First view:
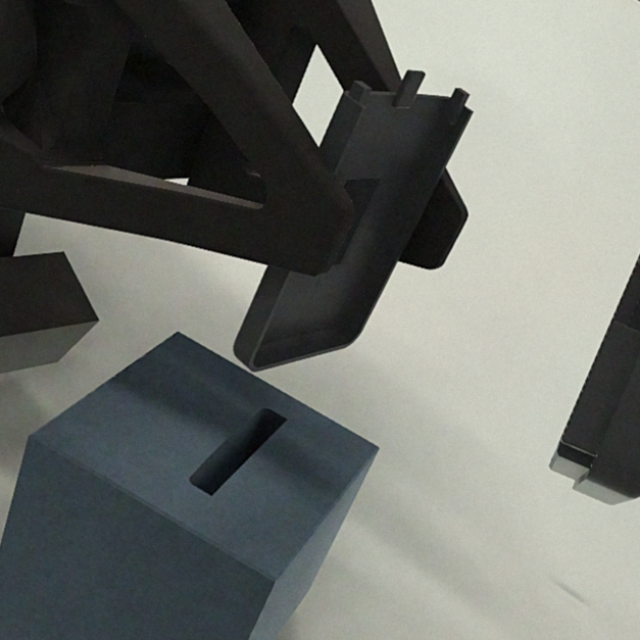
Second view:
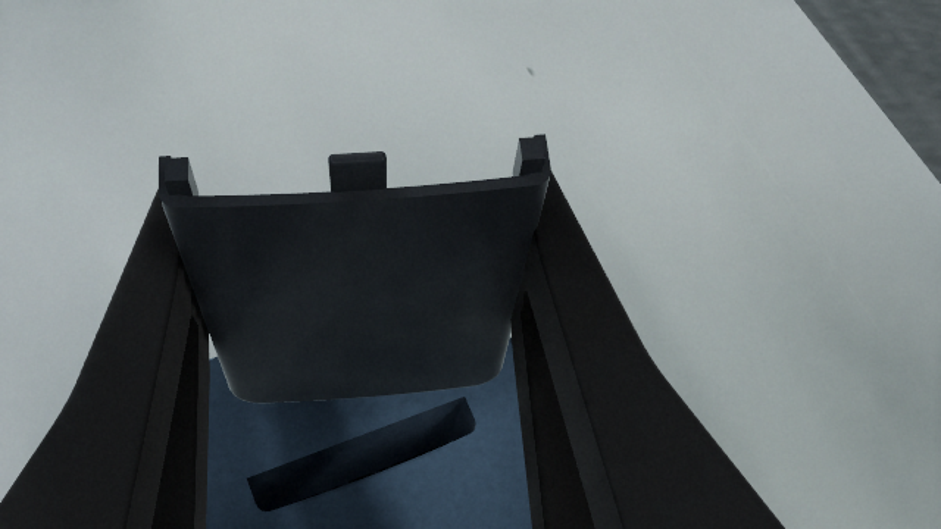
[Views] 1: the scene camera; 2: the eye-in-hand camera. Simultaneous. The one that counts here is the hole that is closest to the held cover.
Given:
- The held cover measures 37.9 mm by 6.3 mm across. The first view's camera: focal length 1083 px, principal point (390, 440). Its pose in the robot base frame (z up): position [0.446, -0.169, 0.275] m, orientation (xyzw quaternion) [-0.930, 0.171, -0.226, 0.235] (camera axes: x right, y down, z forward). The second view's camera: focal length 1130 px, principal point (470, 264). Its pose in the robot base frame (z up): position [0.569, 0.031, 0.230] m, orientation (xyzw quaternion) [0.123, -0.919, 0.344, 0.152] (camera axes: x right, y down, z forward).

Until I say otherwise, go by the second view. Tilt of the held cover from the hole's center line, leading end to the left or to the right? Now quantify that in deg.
3° right
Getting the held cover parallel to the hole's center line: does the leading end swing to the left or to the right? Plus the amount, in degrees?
3° left
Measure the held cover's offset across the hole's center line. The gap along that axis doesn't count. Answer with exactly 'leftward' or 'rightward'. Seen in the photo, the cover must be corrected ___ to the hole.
rightward
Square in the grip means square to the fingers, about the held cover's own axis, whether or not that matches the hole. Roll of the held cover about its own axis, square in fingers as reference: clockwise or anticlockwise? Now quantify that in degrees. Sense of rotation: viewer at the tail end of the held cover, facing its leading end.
1° anticlockwise
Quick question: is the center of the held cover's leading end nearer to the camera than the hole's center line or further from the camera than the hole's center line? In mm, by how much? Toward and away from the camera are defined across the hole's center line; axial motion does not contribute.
3 mm further
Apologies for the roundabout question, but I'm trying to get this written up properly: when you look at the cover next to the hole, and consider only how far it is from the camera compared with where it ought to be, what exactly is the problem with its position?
It's too far from the camera
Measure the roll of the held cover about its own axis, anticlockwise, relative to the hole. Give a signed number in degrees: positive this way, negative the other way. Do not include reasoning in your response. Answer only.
-17
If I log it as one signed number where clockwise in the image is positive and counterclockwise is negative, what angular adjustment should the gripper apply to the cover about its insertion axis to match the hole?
-17°
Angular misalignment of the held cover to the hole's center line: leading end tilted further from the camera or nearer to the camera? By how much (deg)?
0°
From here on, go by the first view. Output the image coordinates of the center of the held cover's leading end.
(292, 350)
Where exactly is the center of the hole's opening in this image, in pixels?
(239, 447)
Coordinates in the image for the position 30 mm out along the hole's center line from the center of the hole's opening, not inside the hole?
(282, 340)
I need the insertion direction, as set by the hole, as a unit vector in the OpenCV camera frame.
[-0.38, 0.75, 0.54]
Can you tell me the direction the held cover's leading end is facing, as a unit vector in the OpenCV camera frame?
[-0.42, 0.75, 0.50]
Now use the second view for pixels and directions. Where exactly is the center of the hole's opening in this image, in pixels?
(366, 455)
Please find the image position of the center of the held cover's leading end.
(367, 379)
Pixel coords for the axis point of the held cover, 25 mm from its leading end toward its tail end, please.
(364, 308)
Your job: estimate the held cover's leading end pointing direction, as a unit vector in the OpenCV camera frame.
[-0.06, 0.44, 0.90]
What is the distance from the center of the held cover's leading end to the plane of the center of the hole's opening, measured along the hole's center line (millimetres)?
29
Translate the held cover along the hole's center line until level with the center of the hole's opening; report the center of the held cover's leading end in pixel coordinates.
(360, 438)
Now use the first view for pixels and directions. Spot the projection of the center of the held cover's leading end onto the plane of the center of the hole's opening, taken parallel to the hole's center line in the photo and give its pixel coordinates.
(249, 454)
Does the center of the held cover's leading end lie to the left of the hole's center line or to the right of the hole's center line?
Right
